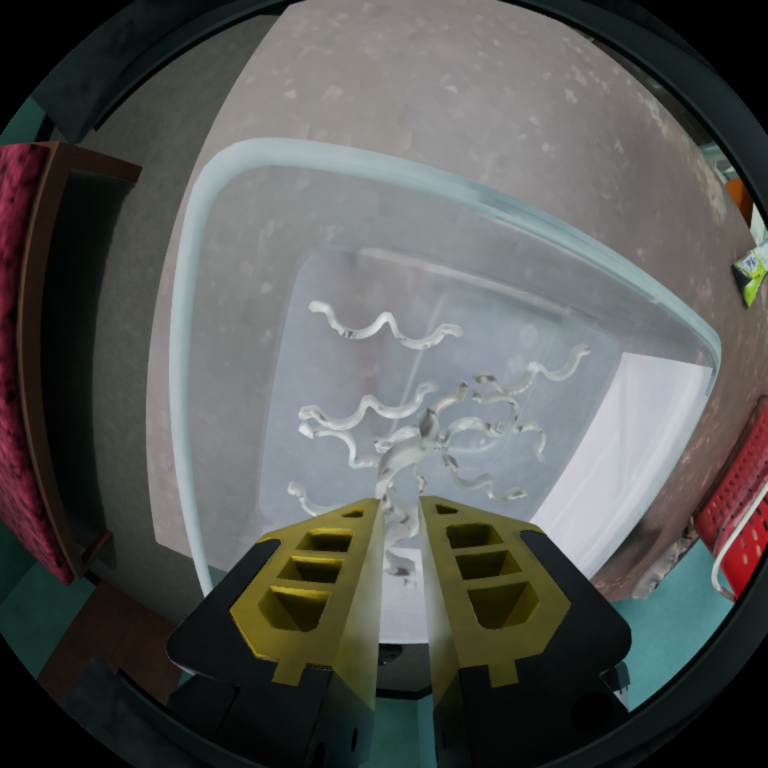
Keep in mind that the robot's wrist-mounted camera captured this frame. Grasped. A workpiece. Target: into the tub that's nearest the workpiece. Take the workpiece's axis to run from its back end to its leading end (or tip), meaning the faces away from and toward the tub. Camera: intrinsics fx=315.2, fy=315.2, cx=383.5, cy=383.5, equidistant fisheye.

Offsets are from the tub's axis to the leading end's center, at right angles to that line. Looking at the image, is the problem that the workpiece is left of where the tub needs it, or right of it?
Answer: It's left of it.
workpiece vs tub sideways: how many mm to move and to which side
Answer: 23 mm, right
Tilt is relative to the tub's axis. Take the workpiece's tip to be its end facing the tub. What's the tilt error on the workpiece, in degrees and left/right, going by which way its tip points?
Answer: 4° right
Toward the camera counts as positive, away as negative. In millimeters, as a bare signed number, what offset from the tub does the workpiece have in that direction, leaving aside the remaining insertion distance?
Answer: 32
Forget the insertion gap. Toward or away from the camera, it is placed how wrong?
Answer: Too much toward the camera
